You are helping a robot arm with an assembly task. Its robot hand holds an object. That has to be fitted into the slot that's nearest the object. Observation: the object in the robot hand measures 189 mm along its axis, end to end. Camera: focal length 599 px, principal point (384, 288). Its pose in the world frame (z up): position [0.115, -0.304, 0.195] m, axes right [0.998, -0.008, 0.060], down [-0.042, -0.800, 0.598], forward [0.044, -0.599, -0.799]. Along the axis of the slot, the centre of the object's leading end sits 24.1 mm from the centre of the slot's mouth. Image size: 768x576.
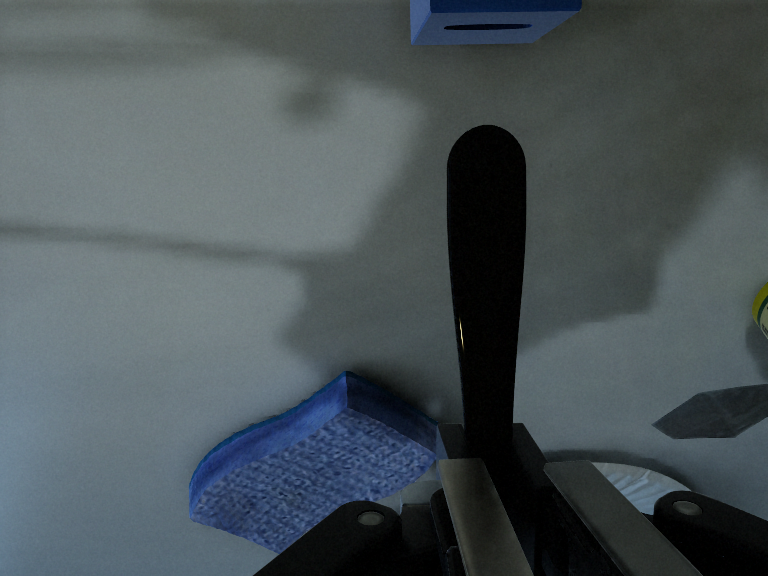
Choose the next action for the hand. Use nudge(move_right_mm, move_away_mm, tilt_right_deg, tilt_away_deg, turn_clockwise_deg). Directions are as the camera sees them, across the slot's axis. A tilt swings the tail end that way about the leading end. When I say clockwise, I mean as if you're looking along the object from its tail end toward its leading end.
nudge(0.3, 8.8, 1, 3, 0)
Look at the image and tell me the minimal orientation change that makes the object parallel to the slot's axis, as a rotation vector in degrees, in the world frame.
[2, 1, 1]
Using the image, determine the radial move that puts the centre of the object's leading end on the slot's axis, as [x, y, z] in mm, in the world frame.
[2.2, -3.8, -7.6]
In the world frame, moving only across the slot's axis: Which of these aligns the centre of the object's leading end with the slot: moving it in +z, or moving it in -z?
-z
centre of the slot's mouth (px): (488, 27)
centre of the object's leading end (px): (486, 125)
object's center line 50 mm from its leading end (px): (484, 329)
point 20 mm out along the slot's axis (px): (488, 111)
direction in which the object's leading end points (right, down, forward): [-0.01, -0.99, -0.14]
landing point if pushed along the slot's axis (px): (486, 18)
